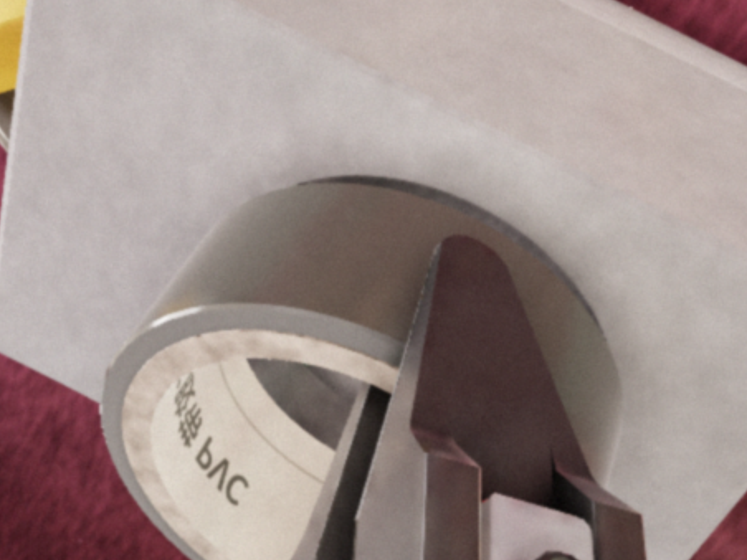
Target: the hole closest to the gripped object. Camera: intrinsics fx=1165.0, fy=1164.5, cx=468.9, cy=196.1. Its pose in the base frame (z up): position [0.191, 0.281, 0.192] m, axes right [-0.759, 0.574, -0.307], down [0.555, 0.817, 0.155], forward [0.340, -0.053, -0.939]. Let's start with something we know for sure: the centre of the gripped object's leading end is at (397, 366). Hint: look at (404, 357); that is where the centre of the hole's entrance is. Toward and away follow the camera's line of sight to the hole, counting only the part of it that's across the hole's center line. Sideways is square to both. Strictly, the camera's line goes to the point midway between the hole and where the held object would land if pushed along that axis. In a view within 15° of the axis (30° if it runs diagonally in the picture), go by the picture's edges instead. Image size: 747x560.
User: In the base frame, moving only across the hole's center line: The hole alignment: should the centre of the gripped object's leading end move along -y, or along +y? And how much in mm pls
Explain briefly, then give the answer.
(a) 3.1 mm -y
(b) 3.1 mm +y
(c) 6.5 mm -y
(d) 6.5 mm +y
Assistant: Move right ≈ 0.3 mm, along [-0.41, 0.89, -0.18]
Move to the far side ≈ 8.5 mm, along [0.87, 0.33, -0.35]
y: 0.3 × 0.89 + 8.5 × 0.33 = 3.1 mm
Answer: b

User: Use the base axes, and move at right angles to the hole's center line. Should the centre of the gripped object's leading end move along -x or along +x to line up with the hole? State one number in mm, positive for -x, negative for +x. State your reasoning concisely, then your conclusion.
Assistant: Move right ≈ 0.3 mm, along [-0.41, 0.89, -0.18]
Move to the far side ≈ 8.5 mm, along [0.87, 0.33, -0.35]
x: 0.3 × -0.41 + 8.5 × 0.87 = 7.3 mm
Answer: -7.3

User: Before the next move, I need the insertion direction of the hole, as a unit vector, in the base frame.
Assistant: [-0.25, -0.31, -0.92]

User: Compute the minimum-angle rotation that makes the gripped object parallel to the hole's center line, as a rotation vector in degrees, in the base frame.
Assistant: [3, -3, 0]

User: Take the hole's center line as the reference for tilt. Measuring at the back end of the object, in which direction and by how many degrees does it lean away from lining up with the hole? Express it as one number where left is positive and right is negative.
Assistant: -2°

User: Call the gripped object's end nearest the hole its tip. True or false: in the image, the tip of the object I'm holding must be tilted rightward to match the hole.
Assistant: True

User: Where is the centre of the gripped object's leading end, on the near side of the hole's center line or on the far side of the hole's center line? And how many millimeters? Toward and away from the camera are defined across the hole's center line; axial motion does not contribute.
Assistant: Near side, 8.5 mm

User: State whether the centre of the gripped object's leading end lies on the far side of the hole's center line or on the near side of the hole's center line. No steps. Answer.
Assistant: Near side

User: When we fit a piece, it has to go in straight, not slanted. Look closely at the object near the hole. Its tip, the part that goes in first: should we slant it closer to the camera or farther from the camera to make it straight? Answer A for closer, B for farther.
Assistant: B

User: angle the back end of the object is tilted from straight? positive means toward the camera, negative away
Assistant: -4°

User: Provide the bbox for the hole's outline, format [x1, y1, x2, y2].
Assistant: [212, 175, 613, 509]

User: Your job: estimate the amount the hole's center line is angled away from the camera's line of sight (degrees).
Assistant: 46°

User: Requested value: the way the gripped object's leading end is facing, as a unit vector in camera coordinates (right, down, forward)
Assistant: [0.29, -0.59, 0.75]

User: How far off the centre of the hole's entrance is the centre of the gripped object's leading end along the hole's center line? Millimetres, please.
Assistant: 10.2 mm

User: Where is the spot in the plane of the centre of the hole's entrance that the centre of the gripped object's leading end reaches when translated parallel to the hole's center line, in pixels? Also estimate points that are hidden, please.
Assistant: (424, 316)

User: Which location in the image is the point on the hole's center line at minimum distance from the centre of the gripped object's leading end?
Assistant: (377, 408)
